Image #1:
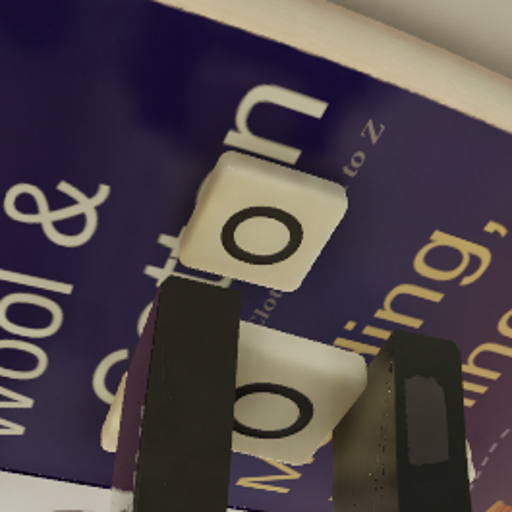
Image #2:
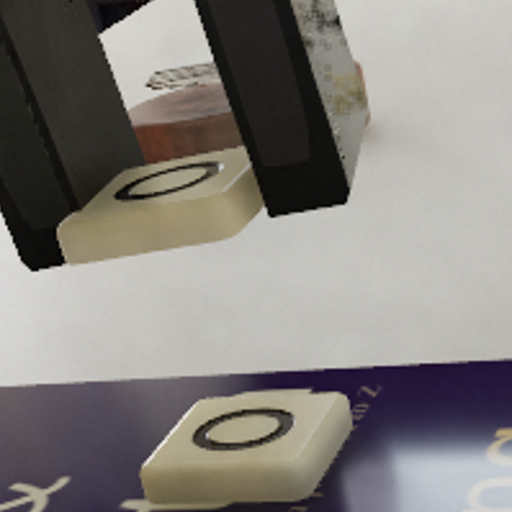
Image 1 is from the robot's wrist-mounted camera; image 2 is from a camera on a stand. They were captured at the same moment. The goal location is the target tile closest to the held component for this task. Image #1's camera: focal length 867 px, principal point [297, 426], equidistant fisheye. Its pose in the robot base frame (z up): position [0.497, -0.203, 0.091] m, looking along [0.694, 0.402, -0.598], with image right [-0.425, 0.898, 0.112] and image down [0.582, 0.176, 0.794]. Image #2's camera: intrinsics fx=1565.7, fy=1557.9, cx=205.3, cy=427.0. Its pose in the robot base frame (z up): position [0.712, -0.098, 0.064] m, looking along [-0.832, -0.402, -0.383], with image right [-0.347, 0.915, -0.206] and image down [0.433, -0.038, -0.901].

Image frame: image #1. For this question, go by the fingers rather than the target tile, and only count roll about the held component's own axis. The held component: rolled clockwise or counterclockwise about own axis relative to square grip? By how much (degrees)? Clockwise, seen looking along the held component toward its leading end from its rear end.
Clockwise, 5.3°
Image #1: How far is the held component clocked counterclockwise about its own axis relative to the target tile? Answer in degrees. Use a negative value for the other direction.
+0.4
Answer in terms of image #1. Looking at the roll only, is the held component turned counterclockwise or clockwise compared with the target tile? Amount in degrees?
Counterclockwise, 0.4°
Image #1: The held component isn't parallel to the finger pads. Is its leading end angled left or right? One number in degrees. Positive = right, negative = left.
+0.2
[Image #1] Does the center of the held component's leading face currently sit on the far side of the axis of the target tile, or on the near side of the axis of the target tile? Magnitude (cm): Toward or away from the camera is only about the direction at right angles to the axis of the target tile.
Far side, 0.2 cm
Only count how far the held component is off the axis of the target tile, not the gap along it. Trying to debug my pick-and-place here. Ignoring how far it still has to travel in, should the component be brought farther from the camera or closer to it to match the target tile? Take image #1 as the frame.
Closer
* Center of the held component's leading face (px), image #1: [265, 384]
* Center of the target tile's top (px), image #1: [262, 235]
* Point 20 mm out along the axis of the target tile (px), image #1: [276, 338]
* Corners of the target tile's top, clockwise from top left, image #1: [225, 164], [354, 204], [295, 297], [175, 267]
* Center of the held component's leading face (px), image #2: [180, 221]
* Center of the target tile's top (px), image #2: [244, 428]
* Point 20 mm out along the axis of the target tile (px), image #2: [207, 258]
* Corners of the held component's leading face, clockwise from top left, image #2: [61, 269], [133, 205], [294, 175], [236, 239]
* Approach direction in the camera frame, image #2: [0.21, 0.90, 0.38]
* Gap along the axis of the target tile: 2.5 cm
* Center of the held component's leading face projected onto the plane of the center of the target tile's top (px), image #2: [230, 441]
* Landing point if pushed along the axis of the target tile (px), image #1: [250, 250]
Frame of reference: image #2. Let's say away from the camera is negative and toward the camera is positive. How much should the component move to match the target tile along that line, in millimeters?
-3 mm
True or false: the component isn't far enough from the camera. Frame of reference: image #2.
True
